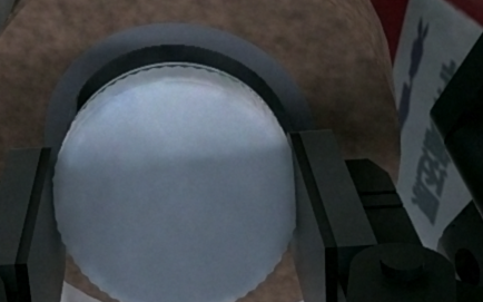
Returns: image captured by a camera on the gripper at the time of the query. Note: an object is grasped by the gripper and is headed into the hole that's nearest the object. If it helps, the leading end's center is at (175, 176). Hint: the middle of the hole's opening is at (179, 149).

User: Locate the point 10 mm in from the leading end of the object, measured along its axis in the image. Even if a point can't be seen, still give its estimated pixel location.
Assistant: (176, 193)
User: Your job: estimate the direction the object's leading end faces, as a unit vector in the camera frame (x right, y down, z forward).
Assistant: [0.05, -0.12, 0.99]
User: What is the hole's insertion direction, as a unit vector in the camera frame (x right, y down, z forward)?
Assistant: [0.17, -0.39, 0.90]
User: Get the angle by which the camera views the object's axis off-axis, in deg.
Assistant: 15°
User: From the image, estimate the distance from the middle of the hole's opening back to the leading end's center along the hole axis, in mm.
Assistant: 9 mm
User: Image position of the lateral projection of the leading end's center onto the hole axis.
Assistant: (172, 177)
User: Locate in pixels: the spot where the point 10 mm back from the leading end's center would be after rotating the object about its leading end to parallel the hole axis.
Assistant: (167, 210)
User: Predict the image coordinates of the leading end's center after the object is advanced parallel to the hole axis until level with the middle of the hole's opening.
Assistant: (182, 149)
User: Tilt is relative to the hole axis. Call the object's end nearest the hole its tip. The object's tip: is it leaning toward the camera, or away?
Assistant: away
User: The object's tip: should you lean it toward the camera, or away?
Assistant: toward
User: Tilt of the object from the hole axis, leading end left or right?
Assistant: left
